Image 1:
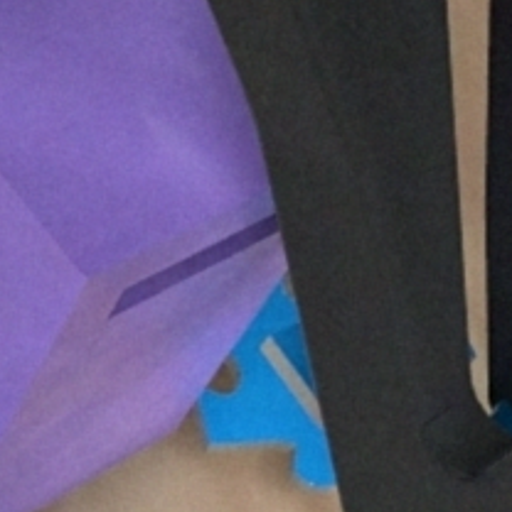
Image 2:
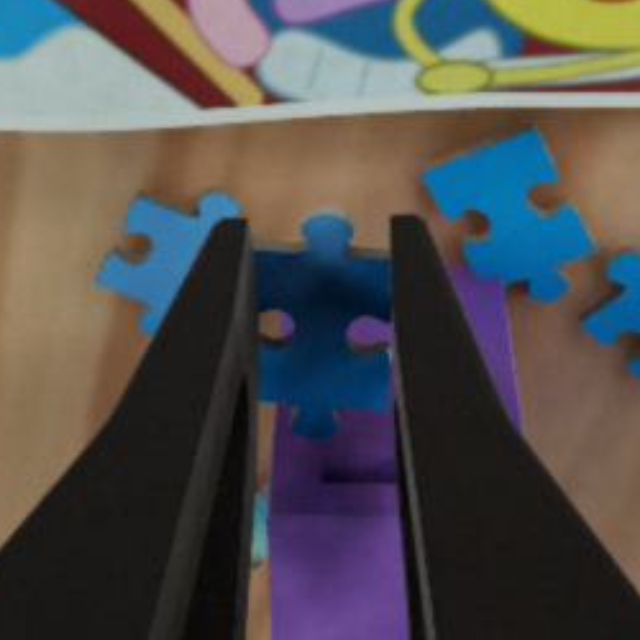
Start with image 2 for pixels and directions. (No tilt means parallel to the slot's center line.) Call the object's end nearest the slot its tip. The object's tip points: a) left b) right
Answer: a

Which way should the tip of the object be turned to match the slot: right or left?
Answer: Right

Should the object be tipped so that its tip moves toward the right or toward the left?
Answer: Its tip should move toward the right.

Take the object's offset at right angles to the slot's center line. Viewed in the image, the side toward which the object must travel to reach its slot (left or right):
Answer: Right

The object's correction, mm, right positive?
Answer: 9.4 mm

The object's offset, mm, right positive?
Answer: -9.4 mm

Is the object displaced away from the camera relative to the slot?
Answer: Yes

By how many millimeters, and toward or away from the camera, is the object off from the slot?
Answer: 3.3 mm away from the camera.
